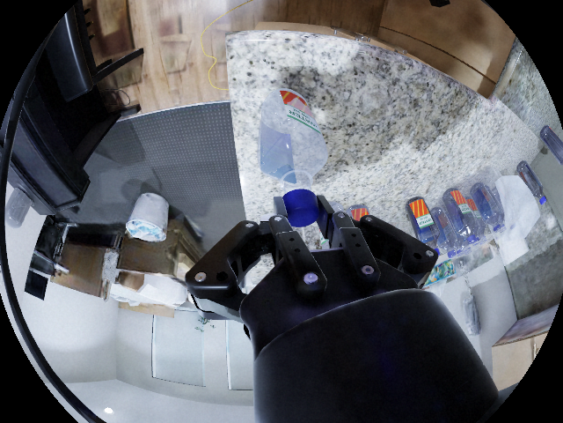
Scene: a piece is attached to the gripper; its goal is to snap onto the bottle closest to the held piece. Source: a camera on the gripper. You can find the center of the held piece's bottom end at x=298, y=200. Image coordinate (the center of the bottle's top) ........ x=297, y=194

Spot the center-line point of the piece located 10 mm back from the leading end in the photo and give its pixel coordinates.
x=300, y=210
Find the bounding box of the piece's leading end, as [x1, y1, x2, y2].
[280, 188, 316, 211]
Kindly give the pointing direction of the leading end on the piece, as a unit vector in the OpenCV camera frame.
[-0.08, -0.79, 0.60]
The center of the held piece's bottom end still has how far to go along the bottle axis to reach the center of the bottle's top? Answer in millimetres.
8.2 mm
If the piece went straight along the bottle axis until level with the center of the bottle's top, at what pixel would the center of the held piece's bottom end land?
x=297, y=193
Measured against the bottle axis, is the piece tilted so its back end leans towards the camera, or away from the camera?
Towards
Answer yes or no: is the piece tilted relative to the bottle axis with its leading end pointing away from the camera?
Yes
